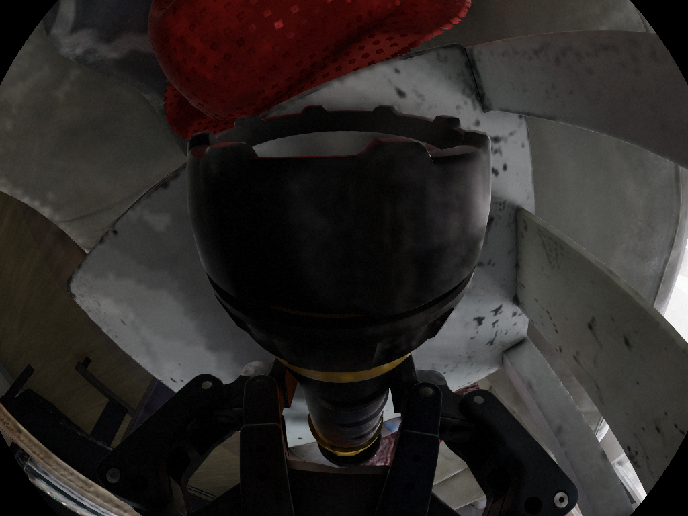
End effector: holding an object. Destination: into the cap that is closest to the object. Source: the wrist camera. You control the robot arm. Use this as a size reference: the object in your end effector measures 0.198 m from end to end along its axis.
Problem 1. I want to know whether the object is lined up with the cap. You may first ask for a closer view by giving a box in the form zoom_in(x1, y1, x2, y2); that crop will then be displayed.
zoom_in(210, 230, 450, 470)
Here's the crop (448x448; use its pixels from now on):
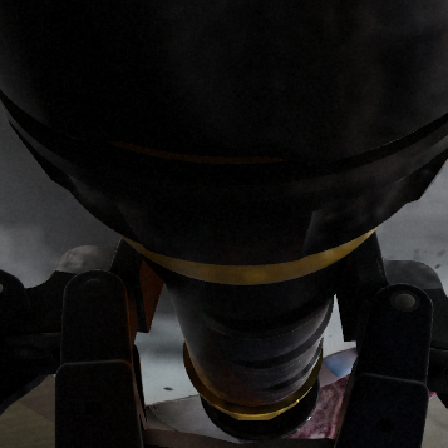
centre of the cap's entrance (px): (259, 385)
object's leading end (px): (253, 368)
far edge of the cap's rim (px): (259, 338)
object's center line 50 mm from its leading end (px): (251, 327)
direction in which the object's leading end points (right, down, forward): [0.02, 0.79, 0.61]
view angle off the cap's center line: 17.1°
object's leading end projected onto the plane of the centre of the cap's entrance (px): (253, 382)
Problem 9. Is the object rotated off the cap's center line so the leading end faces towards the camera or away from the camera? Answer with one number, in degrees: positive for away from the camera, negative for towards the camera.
+3.0
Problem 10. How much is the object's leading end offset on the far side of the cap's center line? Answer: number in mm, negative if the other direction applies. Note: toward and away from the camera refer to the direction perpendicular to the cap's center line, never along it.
+1.9
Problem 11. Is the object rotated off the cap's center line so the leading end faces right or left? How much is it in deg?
right, 0.2°
